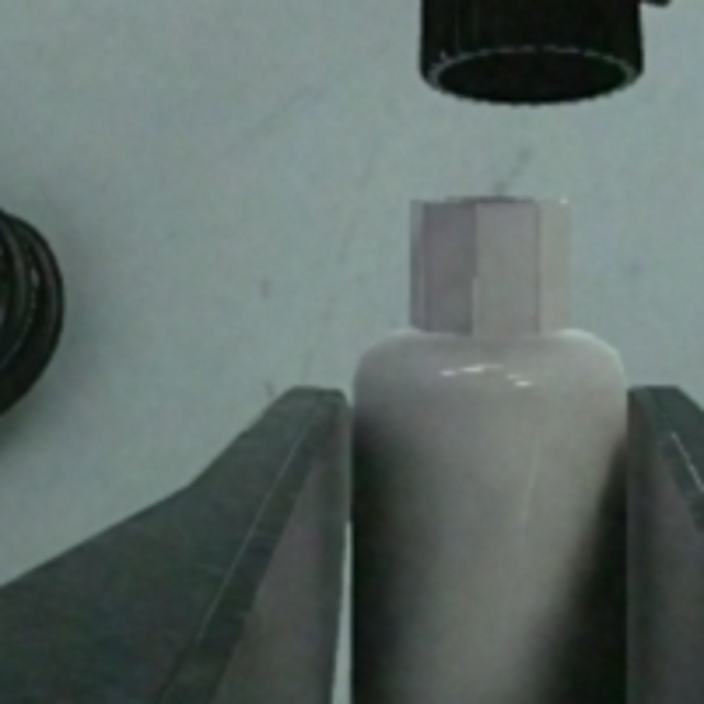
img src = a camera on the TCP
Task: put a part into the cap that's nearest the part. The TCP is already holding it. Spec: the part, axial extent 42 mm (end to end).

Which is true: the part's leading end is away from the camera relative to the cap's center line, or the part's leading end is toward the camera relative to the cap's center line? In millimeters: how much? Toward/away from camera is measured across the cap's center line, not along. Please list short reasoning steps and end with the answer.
Leading end at (489, 199), cap at (531, 78)
Gap along the axis ≈ 6.5 mm
Pushed straight in, it lands at (489, 114)
Its miss has a component of 35.3 px away from the camera
Scale that way ≈ 3.78 px/mm
Offset = 35.3 / 3.78 = 9.3 mm
So: Away, 9.3 mm
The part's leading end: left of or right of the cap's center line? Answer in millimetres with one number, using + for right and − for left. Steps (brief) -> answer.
Leading end at (489, 199), cap at (531, 78)
Gap along the axis ≈ 6.5 mm
Pushed straight in, it lands at (489, 114)
Its miss has a component of 43.3 px left
Scale that way ≈ 13.73 px/mm
Offset = 43.3 / 13.73 = 3.2 mm
So: -3.2
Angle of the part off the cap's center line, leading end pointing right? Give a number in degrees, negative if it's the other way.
+1
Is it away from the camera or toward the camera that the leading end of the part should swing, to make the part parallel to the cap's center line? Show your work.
If it were straight, the part would be seen about 77° from end-on
It's seen about 92° from end-on
Its tail end leans 92 - 77 = 15° away from the camera, so its leading end points toward the camera
So: Away
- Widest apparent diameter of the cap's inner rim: 189 px
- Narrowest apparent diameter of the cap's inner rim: 54 px
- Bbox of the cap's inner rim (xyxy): [437, 50, 626, 104]
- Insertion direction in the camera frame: [-0.01, -0.94, 0.35]
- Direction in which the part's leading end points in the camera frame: [0.00, -1.00, 0.09]
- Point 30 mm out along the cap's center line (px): (539, 522)
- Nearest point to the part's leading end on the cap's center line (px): (533, 168)
